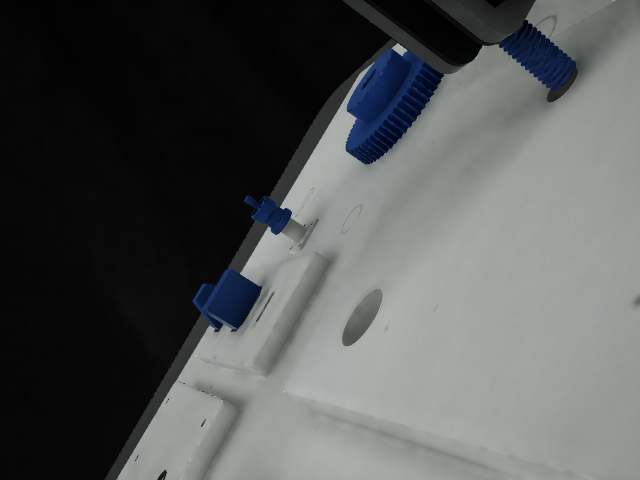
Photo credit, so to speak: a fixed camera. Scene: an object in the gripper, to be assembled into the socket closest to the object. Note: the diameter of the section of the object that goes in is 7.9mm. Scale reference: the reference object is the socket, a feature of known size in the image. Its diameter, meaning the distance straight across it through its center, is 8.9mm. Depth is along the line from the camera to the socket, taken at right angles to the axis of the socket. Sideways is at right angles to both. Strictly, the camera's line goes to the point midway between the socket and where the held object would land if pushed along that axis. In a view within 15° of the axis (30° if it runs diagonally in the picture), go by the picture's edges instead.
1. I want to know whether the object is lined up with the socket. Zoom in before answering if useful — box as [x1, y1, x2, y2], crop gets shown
[470, 10, 600, 140]
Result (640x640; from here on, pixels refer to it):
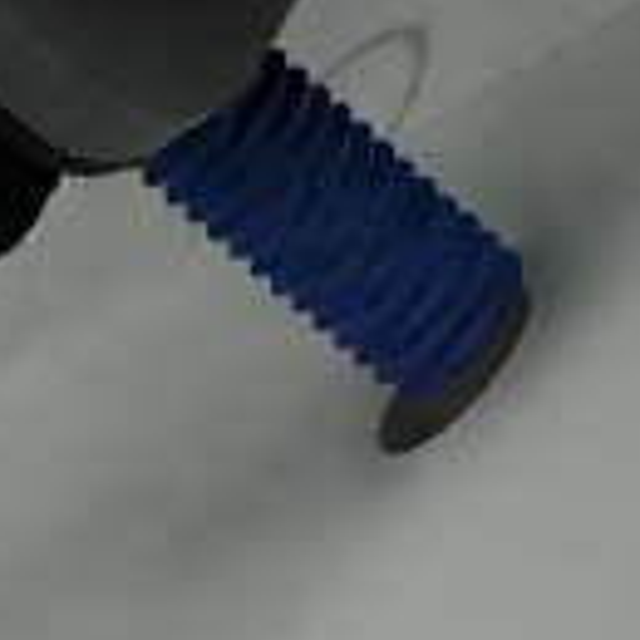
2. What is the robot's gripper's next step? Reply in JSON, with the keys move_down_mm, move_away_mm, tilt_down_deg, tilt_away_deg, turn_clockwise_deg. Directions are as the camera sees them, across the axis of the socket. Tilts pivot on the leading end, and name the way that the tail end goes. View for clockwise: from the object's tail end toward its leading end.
{"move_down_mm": 1.5, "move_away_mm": 1.5, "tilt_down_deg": 2, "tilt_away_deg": -2, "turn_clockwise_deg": 0}
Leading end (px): (459, 329)
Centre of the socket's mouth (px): (451, 368)
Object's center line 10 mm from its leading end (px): (294, 187)
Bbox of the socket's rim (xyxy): [378, 284, 527, 451]
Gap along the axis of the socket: 1.5 mm
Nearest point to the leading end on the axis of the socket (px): (426, 348)
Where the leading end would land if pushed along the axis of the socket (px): (484, 349)
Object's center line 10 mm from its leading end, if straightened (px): (291, 194)
